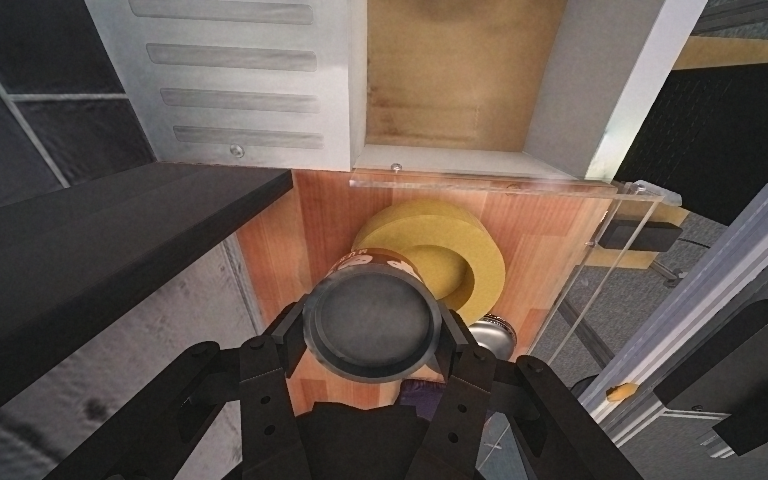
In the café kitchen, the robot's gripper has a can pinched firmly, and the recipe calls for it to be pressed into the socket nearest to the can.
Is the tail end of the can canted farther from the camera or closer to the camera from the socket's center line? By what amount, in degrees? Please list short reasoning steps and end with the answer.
Leading end at [374, 295]
30 mm back along its center line: [371, 328]
If it were straight, that would be at [370, 339]
The difference has a component of 9.8 px closer to the camera
At about 1.37 px/mm, that's 9.8 / 1.37 = 7.2 mm
Its tail end leans asin(7.2 / 30) = 14° that way, so its leading end points farther from the camera
Answer: Closer, 14°
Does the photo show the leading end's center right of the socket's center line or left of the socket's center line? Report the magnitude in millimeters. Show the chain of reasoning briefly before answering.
Leading end at [374, 295], socket at [423, 287]
Gap along the axis ≈ 15.2 mm
Pushed straight in, it lands at [376, 279]
Its miss has a component of 46.7 px left
Scale that way ≈ 1.54 px/mm
Offset = 46.7 / 1.54 = 30.3 mm
Answer: Left, 30.3 mm
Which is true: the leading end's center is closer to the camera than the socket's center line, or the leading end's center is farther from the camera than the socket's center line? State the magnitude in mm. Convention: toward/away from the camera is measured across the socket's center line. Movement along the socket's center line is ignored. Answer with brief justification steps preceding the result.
Leading end at [374, 295], socket at [423, 287]
Gap along the axis ≈ 15.2 mm
Pushed straight in, it lands at [376, 279]
Its miss has a component of 8.3 px closer to the camera
Scale that way ≈ 1.17 px/mm
Offset = 8.3 / 1.17 = 7.1 mm
Answer: Closer, 7.1 mm
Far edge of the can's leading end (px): [377, 338]
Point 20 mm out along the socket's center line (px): [426, 310]
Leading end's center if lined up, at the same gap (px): [425, 304]
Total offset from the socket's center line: 31.2 mm
